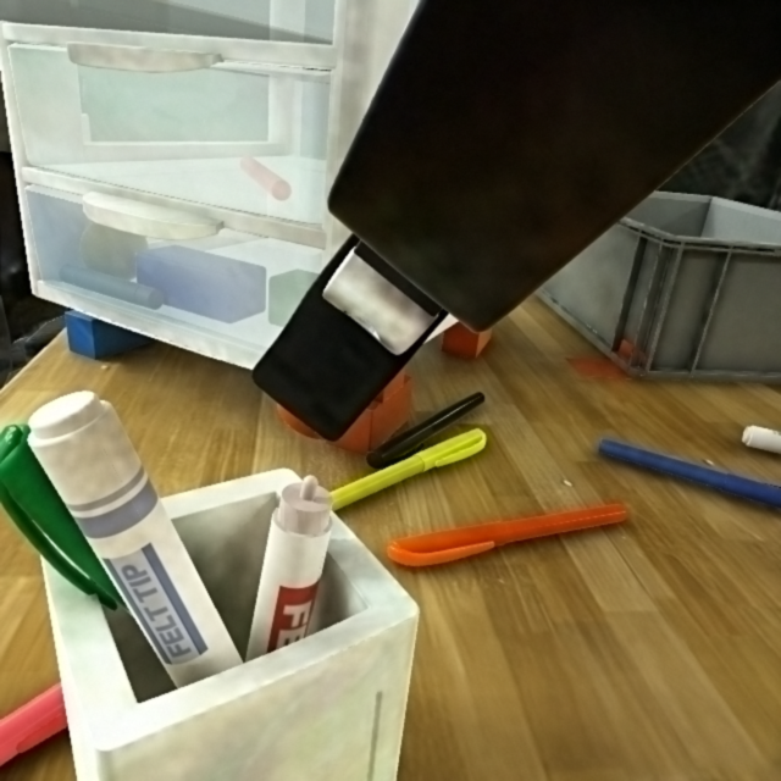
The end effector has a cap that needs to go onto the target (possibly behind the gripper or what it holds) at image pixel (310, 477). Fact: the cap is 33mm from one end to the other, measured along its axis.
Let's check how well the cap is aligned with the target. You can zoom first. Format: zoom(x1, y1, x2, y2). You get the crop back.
zoom(240, 380, 380, 520)
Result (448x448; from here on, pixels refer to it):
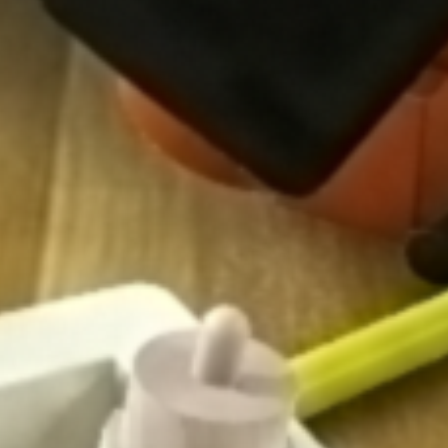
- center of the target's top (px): [224, 312]
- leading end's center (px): [228, 117]
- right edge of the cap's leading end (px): [336, 153]
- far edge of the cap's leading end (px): [237, 55]
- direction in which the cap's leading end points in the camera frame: [-0.43, 0.77, 0.47]
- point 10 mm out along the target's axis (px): [230, 190]
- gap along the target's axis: 15.8 mm
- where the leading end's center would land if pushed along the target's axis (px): [220, 313]
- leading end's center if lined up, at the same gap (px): [233, 116]
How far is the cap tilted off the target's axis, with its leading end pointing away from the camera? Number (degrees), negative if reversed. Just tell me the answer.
9
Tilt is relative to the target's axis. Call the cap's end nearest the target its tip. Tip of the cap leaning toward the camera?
No
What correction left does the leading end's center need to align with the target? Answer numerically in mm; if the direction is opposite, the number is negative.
-0.3
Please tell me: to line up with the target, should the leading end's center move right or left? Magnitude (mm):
right, 0.3 mm
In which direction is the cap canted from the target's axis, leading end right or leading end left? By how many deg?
left, 20 degrees
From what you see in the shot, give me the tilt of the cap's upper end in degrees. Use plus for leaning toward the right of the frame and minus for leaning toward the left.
20°
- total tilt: 22 degrees
